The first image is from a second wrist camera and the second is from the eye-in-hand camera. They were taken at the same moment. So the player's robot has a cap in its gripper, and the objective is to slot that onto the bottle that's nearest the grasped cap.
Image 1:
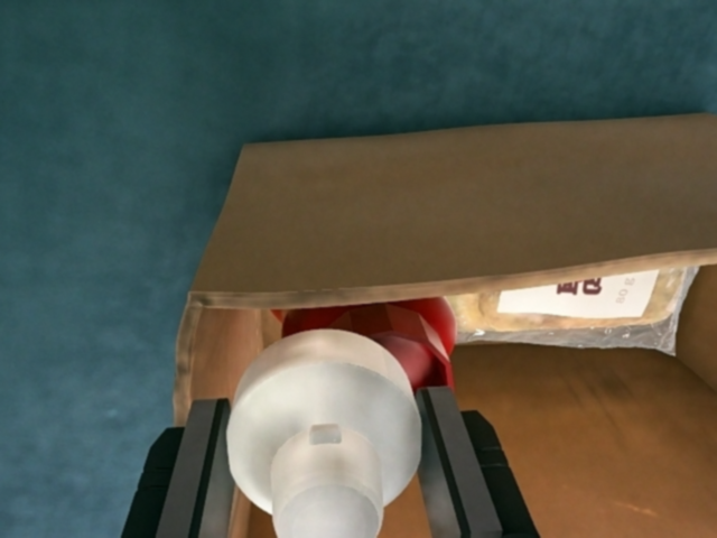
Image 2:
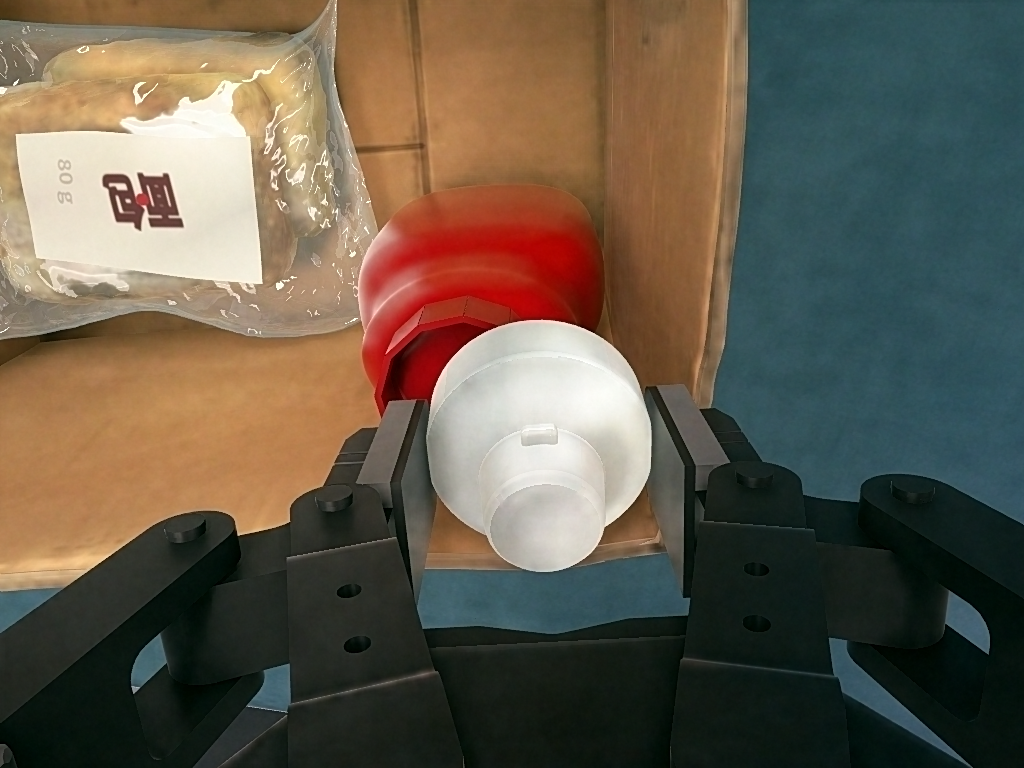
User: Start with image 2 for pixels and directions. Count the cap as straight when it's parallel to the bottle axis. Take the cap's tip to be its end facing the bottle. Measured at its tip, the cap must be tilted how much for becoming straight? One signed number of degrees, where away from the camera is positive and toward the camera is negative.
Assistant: +5°
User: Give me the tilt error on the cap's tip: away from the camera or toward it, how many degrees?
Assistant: Toward the camera, 5°
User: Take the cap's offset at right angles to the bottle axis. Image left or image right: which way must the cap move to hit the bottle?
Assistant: Image left
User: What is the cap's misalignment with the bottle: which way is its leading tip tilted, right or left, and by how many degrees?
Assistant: Left, 2 degrees
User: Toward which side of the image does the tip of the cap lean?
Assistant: Left
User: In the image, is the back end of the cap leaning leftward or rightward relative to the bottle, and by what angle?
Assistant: Rightward, 2°
